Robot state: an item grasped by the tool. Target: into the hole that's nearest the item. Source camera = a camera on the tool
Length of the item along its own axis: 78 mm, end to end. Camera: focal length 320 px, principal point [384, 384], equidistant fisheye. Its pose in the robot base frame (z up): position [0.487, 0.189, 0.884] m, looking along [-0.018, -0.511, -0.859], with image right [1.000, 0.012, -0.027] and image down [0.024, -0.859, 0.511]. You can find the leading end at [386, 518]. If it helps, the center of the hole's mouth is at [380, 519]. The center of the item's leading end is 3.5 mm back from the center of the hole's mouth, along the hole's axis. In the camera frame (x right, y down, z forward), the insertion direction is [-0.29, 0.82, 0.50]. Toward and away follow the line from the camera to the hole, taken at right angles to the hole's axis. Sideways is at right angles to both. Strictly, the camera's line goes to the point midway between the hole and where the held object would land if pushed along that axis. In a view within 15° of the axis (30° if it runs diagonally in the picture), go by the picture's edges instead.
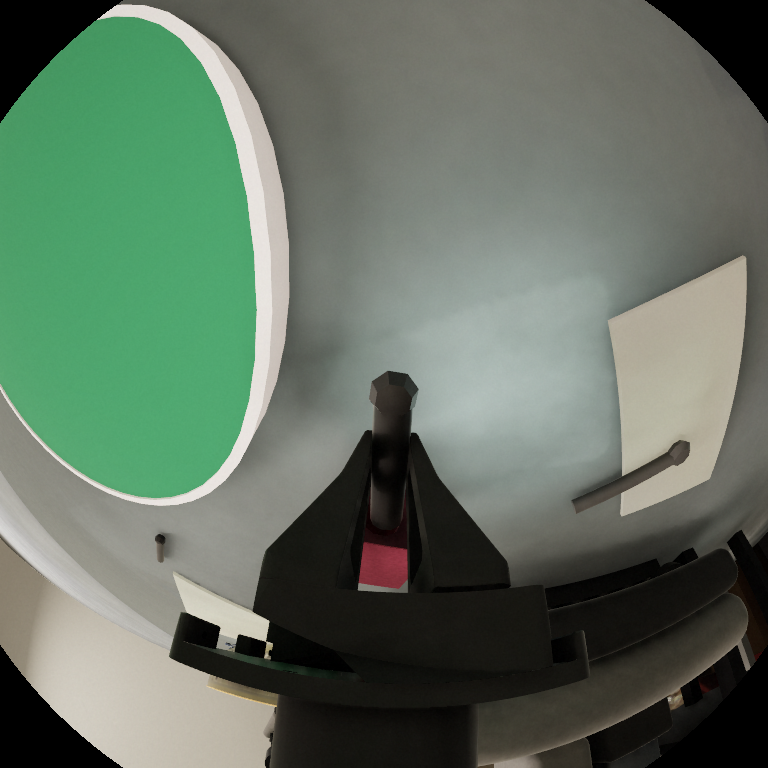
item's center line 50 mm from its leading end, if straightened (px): [422, 449]
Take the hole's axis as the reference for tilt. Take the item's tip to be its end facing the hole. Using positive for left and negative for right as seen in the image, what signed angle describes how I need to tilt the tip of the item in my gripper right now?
16°
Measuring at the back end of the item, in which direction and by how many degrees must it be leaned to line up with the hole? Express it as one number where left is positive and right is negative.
-16°
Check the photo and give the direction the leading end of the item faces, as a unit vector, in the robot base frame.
[-0.03, -0.99, 0.16]
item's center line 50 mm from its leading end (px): [392, 434]
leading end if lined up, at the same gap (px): [382, 515]
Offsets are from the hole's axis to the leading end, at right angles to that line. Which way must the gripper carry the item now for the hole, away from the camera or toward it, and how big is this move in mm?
Away from the camera, 1 mm.
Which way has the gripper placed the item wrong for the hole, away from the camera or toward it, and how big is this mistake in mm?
Toward the camera, 1 mm.
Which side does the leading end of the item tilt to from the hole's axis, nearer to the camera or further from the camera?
nearer
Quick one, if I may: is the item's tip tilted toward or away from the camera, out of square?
Toward
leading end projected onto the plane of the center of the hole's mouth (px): [384, 522]
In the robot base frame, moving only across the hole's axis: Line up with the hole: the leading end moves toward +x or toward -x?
-x
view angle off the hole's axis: 38 deg
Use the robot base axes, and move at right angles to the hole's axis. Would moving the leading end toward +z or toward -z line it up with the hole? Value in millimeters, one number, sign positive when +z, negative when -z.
-2
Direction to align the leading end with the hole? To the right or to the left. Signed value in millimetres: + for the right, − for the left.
-2
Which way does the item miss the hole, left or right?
right
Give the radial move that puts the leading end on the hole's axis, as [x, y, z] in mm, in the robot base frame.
[-1.7, 0.5, -1.8]
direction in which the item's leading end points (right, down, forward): [-0.05, 0.93, 0.37]
